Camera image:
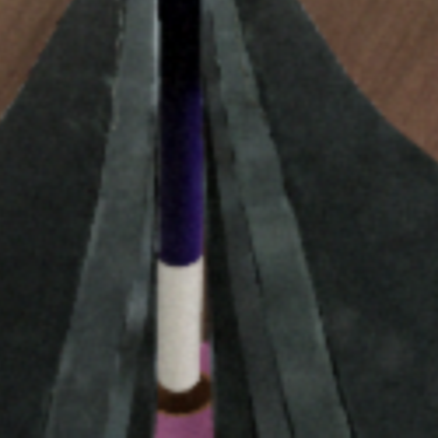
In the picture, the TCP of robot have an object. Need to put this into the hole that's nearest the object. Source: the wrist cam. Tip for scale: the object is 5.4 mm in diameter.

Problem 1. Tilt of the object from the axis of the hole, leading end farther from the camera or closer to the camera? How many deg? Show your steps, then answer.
If it were straight, the object would be seen about 45° from end-on
It's seen about 36° from end-on
Its back end leans 45 - 36 = 9° closer to the camera, so its leading end points farther from the camera
Answer: 9° farther
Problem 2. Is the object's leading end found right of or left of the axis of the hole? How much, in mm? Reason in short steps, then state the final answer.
Leading end at [178, 375], hole at [178, 390]
Gap along the axis ≈ 2.9 mm
Pushed straight in, it lands at [178, 389]
Its miss has a component of 0.1 px left
Scale that way ≈ 7.64 px/mm
Offset = 0.1 / 7.64 = 0.0 mm
Answer: 0.0 mm
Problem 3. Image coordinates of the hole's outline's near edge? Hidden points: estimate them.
[178, 414]
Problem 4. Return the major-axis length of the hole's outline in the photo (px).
69
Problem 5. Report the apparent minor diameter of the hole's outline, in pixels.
45
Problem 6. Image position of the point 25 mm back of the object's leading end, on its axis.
[179, 257]
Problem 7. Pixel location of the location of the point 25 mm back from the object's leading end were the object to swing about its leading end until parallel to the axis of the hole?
[178, 237]
